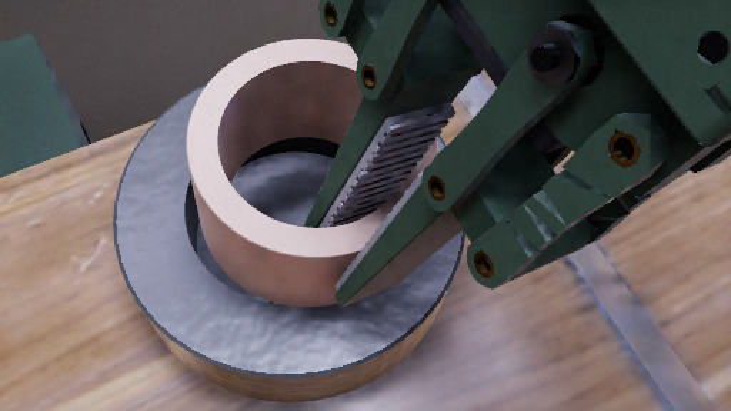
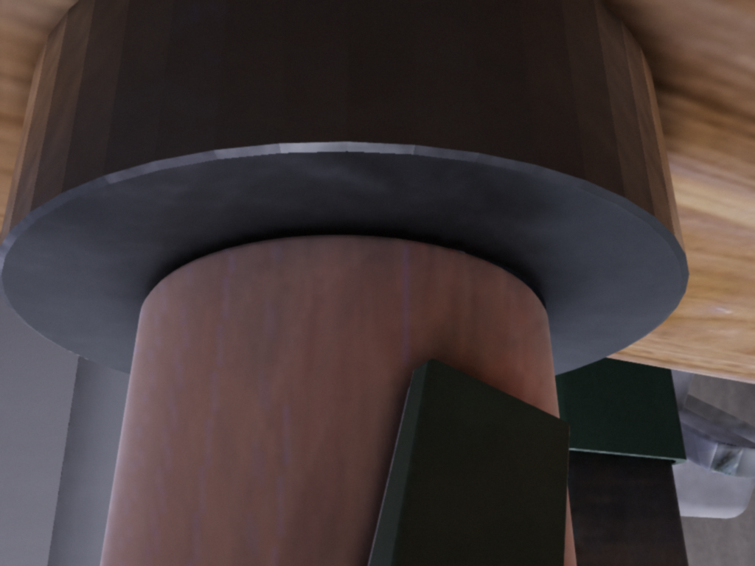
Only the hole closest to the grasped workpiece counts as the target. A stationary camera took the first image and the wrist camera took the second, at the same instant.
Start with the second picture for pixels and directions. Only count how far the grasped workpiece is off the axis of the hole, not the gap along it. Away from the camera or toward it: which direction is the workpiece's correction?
Away from the camera.
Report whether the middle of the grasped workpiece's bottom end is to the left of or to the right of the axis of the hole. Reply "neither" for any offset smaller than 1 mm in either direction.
neither
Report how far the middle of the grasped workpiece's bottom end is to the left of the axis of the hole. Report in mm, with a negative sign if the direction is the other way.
0.3
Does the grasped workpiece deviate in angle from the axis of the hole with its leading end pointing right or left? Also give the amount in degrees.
Right, 1 deg
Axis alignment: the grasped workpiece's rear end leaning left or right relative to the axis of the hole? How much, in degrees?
Left, 1 deg
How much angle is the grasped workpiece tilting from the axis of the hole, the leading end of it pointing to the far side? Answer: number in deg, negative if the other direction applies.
4
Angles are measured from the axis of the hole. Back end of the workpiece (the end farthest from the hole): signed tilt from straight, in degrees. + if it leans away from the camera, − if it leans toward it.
-4°
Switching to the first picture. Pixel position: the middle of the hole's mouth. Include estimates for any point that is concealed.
[292, 202]
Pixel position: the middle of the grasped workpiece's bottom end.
[307, 206]
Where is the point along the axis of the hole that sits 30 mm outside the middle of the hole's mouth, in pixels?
[289, 163]
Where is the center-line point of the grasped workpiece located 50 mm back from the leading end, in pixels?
[315, 139]
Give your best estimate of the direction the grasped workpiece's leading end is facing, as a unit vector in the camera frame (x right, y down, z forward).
[-0.12, 0.42, 0.90]
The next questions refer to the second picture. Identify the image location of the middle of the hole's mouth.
[347, 324]
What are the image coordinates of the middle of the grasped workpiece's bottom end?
[346, 336]
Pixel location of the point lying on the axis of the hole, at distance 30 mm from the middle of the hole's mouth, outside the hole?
[346, 469]
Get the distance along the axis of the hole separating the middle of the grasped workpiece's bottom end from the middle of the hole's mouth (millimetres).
4.9 mm
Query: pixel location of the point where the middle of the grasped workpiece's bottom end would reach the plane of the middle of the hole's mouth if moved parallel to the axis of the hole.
[346, 313]
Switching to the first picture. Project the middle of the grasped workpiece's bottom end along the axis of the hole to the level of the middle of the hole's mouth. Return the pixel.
[307, 212]
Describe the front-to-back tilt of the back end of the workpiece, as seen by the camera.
Leaning toward the camera
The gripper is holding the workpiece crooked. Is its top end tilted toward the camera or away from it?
toward
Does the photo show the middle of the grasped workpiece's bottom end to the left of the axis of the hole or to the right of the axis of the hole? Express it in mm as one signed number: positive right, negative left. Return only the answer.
5.3
